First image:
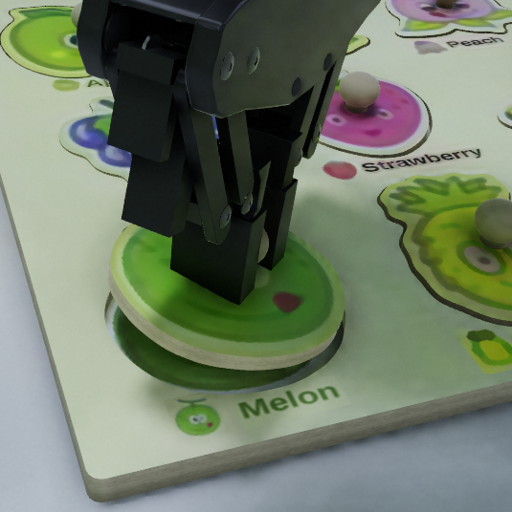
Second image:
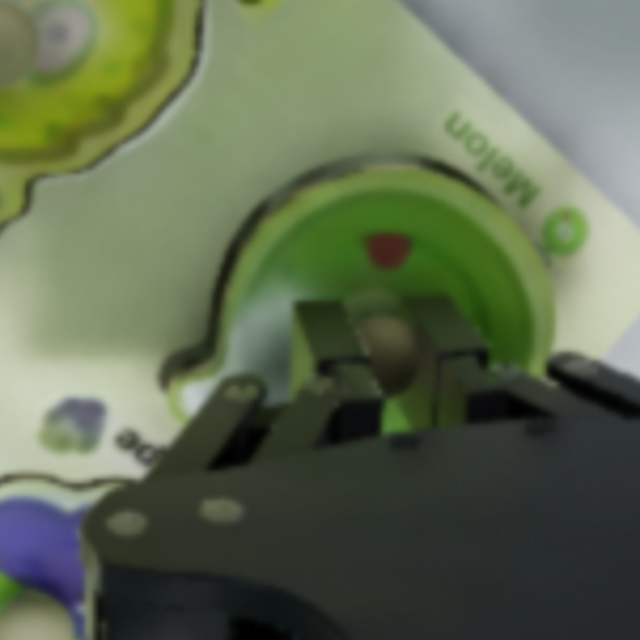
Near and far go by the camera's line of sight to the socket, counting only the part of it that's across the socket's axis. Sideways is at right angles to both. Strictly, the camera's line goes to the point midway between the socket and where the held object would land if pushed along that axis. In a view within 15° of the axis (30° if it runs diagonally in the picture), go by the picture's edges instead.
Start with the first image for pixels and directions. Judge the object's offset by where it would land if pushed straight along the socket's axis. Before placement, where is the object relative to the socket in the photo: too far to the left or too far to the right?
It's too far to the left.
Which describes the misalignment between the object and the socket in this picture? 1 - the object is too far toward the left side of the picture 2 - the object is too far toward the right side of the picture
1
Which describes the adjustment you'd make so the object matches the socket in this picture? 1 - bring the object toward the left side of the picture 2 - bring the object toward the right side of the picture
2
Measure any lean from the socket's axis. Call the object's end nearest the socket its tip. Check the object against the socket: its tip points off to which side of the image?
Left
